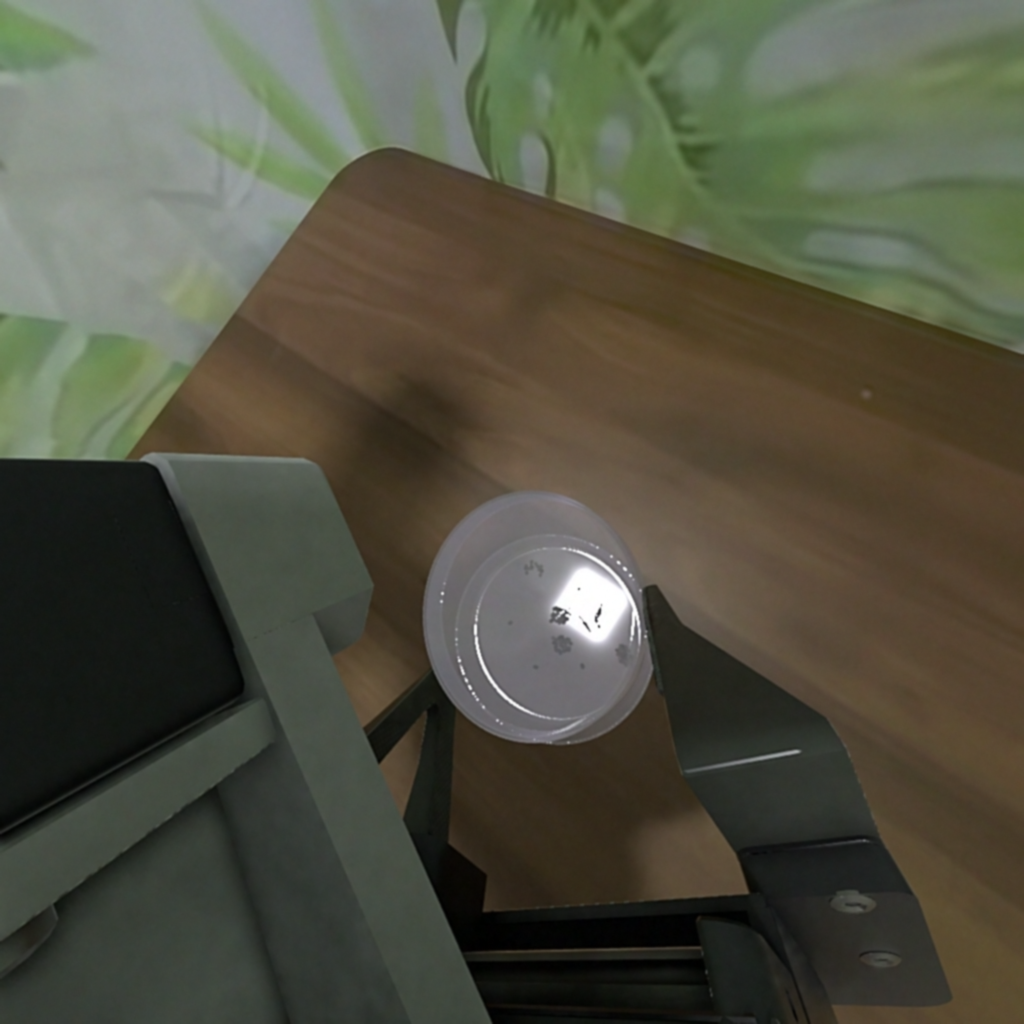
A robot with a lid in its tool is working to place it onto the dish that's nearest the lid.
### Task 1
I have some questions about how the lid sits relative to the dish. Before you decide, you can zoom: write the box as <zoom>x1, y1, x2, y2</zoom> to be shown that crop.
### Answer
<zoom>340, 380, 800, 840</zoom>
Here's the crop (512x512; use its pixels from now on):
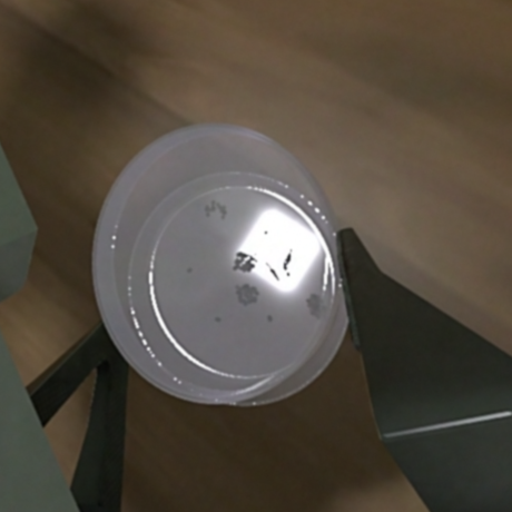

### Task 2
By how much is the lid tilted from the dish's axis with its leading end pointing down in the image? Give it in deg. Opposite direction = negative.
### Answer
2.8

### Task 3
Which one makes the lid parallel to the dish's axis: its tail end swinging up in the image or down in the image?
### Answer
down

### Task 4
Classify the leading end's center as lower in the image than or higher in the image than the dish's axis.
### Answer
higher

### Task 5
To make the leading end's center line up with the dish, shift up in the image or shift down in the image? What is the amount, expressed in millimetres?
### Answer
down, 12 mm
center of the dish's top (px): (233, 281)
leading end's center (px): (211, 252)
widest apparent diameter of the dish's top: 238 px
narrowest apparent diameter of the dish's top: 222 px
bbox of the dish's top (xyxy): [128, 171, 351, 405]
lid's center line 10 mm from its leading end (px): (199, 251)
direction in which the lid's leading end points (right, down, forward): [0.47, 0.23, 0.85]
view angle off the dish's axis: 8.9 degrees
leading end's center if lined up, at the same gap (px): (227, 286)
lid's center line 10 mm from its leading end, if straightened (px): (206, 253)
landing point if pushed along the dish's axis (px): (218, 250)
